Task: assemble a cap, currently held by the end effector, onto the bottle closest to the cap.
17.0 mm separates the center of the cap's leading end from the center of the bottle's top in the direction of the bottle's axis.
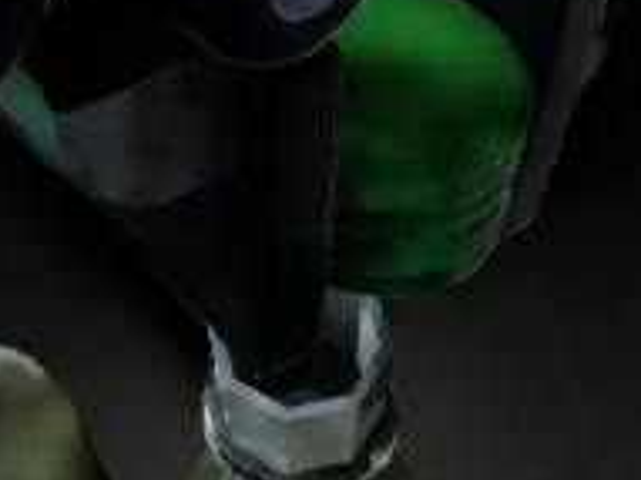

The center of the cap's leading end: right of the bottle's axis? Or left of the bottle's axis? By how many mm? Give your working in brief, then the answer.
Leading end at (366, 195), bottle at (299, 335)
Gap along the axis ≈ 17.0 mm
Pushed straight on, it lands at (361, 298)
Its miss has a component of 60.6 px right
Scale that way ≈ 9.03 px/mm
Offset = 60.6 / 9.03 = 6.7 mm
Answer: 6.7 mm right
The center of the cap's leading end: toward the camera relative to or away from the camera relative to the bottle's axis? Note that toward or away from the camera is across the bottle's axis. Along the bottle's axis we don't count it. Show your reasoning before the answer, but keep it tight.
Leading end at (366, 195), bottle at (299, 335)
Gap along the axis ≈ 17.0 mm
Pushed straight on, it lands at (361, 298)
Its miss has a component of 40.1 px away from the camera
Scale that way ≈ 7.87 px/mm
Offset = 40.1 / 7.87 = 5.1 mm
Answer: away
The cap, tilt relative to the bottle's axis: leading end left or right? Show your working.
Leading end at (366, 195)
10 mm back along its center line: (377, 115)
If it were straight, that would be at (367, 118)
The difference has a component of 10.2 px right
At about 11.5 px/mm, that's 10.2 / 11.5 = 0.9 mm
Its back end leans asin(0.9 / 10) = 5° that way, so its leading end points left
Answer: left
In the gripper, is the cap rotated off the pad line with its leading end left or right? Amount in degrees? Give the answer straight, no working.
0 degrees
